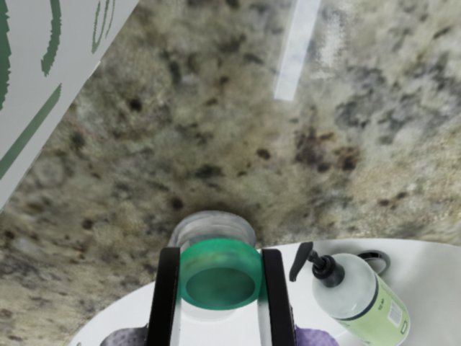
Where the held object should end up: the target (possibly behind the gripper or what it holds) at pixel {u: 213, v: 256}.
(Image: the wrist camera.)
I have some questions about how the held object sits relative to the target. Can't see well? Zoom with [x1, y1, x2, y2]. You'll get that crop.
[110, 150, 280, 320]
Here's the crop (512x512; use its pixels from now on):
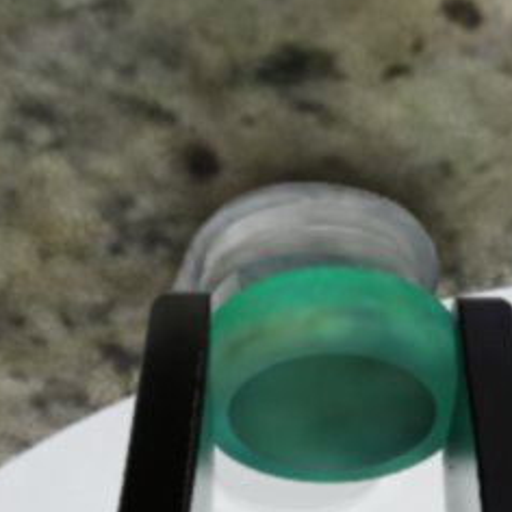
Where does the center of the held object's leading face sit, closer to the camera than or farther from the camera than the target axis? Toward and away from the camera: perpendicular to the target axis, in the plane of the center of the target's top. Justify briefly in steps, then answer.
Leading end at (332, 348), target at (310, 320)
Gap along the axis ≈ 2.6 mm
Pushed straight on, it lands at (332, 330)
Its miss has a component of 9.3 px farther from the camera
Scale that way ≈ 5.14 px/mm
Offset = 9.3 / 5.14 = 1.8 mm
So: farther
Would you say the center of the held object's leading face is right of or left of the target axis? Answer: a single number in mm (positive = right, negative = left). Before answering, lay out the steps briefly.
Leading end at (332, 348), target at (310, 320)
Gap along the axis ≈ 2.6 mm
Pushed straight on, it lands at (332, 330)
Its miss has a component of 22.5 px right
Scale that way ≈ 8.29 px/mm
Offset = 22.5 / 8.29 = 2.7 mm
So: 2.7
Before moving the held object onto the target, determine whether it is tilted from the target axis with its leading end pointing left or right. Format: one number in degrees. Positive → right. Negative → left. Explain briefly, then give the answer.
Leading end at (332, 348)
10 mm back along its center line: (332, 423)
If it were straight, that would be at (331, 423)
The difference has a component of 1.0 px right
At about 8.94 px/mm, that's 1.0 / 8.94 = 0.1 mm
Its back end leans asin(0.1 / 10) = 1° that way, so its leading end points left
So: -1
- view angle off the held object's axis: 54°
